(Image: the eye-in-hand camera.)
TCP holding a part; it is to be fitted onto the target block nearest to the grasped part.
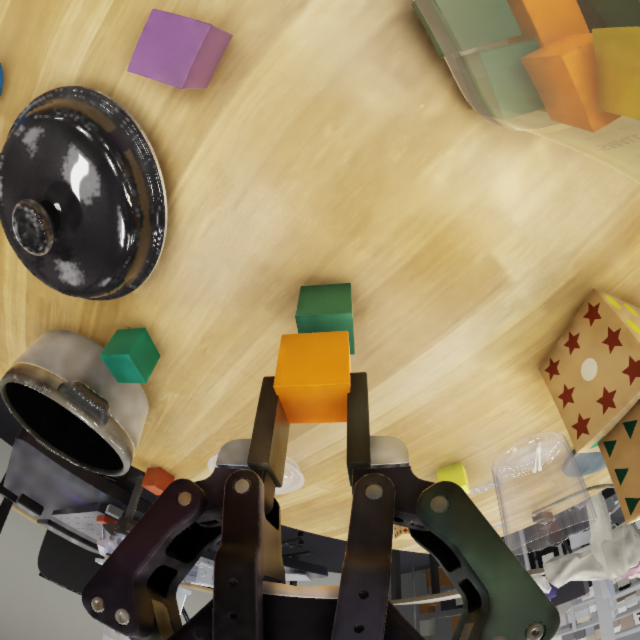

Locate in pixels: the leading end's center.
(318, 354)

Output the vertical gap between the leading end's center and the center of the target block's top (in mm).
16.4 mm

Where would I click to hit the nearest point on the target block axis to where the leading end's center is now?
(324, 362)

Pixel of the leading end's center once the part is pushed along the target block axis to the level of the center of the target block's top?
(320, 328)

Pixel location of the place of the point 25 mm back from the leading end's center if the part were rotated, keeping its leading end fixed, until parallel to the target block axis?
(314, 401)

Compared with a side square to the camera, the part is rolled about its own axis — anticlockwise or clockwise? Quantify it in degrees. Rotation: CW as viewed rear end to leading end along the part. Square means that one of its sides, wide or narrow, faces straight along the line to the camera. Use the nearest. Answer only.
anticlockwise, 9.0°

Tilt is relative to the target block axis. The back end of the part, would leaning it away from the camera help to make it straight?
No

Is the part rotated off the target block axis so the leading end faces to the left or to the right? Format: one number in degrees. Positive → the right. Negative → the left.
-1.1

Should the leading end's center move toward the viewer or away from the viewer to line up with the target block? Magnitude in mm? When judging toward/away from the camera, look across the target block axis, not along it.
away, 4.5 mm

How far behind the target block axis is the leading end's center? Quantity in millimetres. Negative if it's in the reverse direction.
-4.5
